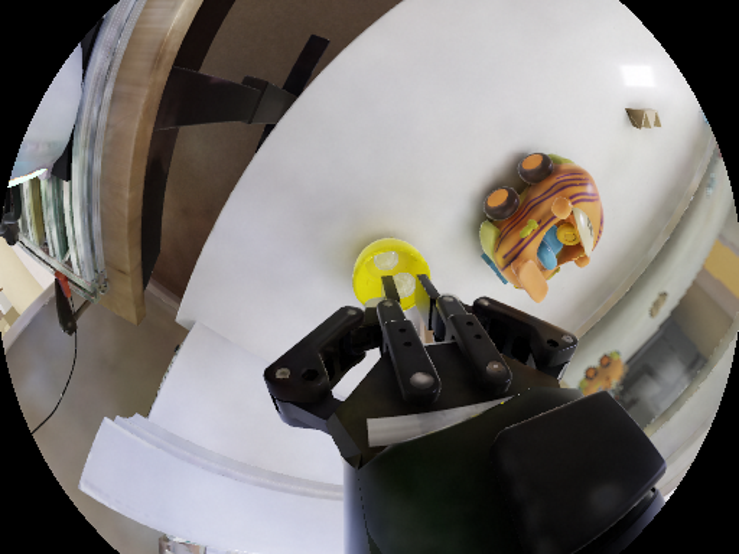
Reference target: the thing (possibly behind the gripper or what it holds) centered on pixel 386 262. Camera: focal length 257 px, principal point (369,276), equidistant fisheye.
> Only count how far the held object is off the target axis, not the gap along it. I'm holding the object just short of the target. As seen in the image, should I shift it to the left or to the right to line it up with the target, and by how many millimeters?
To the left, 6.2 mm
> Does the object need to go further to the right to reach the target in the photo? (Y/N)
N
